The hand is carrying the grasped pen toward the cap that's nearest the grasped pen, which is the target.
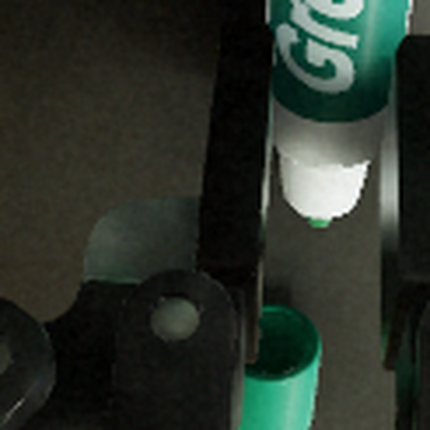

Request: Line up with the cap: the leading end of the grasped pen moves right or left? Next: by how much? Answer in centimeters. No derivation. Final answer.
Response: left, 0.57 cm

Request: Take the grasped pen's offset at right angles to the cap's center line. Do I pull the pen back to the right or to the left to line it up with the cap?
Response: left

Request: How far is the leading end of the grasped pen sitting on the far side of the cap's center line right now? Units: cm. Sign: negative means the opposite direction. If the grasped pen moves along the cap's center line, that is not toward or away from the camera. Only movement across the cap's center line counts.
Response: 0.31

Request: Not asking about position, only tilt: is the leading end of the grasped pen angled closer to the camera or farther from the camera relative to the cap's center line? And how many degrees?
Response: farther, 3.6°

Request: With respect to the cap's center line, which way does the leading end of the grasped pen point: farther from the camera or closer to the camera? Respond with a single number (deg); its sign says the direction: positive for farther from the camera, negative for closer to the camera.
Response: 3.6

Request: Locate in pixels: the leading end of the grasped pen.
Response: [318, 220]

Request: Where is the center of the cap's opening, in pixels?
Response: [270, 340]

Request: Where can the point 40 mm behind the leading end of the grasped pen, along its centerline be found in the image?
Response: [336, 20]

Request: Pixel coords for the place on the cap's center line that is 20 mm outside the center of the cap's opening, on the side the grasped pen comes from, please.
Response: [276, 261]

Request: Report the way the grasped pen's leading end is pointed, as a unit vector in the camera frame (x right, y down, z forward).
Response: [-0.05, 0.67, 0.74]

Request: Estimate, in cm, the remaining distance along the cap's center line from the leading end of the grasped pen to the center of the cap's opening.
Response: 2.67 cm

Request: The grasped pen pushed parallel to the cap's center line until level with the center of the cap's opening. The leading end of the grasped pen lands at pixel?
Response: [306, 328]

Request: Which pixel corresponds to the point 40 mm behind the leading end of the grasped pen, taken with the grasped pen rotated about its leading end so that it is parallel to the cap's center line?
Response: [341, 7]
